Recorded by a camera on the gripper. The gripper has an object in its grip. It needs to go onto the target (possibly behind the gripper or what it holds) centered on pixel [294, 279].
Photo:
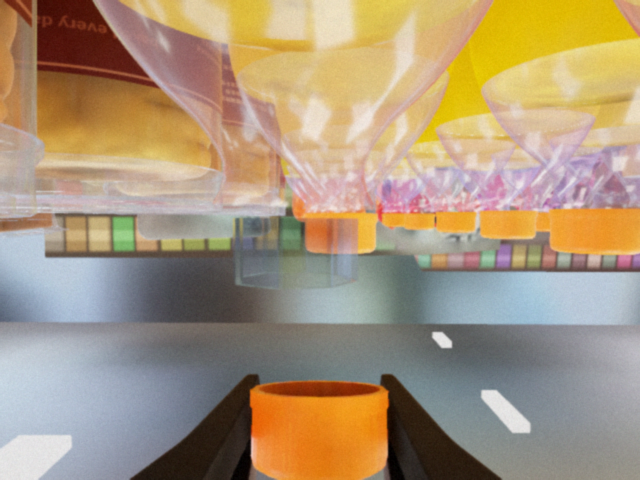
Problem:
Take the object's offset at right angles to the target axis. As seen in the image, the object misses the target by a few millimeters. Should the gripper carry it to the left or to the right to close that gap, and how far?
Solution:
To the left, 6 mm
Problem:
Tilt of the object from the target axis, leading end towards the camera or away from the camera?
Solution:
away
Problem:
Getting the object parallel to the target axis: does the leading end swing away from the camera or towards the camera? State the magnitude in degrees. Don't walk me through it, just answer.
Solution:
towards, 15 deg
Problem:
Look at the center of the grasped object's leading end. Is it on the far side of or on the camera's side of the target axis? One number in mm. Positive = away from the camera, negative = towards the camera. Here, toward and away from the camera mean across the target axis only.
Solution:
8
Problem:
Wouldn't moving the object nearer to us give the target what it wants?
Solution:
Yes
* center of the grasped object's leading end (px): [319, 388]
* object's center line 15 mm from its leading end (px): [319, 458]
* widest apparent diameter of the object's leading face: 139 px
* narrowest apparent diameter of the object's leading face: 18 px
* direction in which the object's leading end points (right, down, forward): [0.00, -0.98, 0.20]
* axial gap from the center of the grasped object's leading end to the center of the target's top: 26 mm
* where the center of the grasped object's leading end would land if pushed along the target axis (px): [320, 274]
